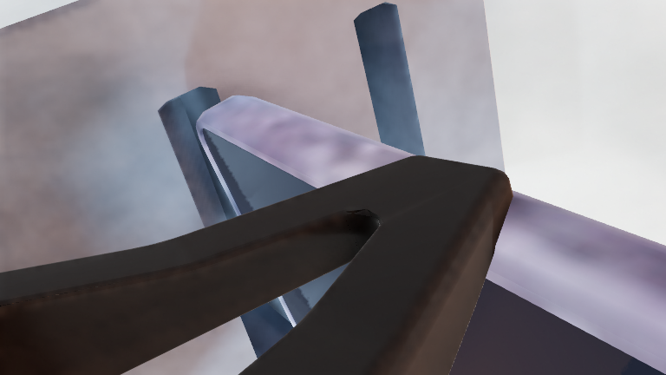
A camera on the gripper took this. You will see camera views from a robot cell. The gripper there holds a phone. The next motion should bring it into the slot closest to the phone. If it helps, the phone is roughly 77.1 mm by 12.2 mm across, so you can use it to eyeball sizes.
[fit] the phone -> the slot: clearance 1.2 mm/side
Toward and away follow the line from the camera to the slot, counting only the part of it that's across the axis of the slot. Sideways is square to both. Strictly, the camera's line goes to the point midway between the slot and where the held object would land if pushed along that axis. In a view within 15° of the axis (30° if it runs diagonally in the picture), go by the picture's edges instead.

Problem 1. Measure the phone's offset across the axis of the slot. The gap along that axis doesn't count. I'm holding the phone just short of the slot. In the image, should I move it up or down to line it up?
down
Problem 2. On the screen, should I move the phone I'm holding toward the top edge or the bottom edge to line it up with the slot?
bottom
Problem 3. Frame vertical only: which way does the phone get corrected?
Toward the bottom
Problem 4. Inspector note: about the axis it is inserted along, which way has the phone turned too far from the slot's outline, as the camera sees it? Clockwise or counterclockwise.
counterclockwise
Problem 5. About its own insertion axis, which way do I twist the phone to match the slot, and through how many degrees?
Clockwise, through 5 degrees.
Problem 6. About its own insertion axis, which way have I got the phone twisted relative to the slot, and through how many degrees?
Counterclockwise, through 5 degrees.
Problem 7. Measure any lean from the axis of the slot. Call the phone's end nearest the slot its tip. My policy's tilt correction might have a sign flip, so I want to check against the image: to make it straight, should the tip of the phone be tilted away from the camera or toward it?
The tip should be tilted toward the camera.
